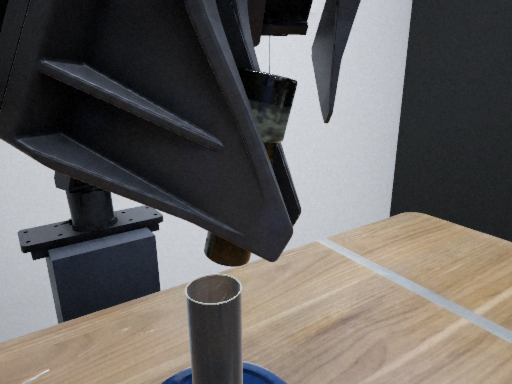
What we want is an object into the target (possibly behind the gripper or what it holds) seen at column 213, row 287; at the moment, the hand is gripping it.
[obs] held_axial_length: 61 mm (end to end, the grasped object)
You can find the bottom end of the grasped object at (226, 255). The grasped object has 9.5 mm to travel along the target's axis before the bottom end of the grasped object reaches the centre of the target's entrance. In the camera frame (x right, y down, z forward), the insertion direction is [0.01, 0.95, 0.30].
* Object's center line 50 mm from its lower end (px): (259, 108)
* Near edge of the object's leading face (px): (227, 266)
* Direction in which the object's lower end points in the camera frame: [-0.22, 0.93, 0.29]
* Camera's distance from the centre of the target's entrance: 13.2 cm
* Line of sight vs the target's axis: 59°
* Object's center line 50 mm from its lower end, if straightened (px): (221, 104)
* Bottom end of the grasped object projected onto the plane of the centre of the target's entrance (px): (227, 279)

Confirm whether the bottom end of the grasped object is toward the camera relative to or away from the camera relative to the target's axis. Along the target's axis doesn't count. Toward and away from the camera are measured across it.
Away

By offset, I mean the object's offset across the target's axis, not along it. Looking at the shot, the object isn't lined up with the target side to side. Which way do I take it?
Left

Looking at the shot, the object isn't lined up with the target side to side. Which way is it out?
Right

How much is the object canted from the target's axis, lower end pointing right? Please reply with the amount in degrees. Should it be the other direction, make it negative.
-13

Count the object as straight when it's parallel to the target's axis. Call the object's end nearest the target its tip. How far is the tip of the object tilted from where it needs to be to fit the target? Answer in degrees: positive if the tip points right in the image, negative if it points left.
-13°
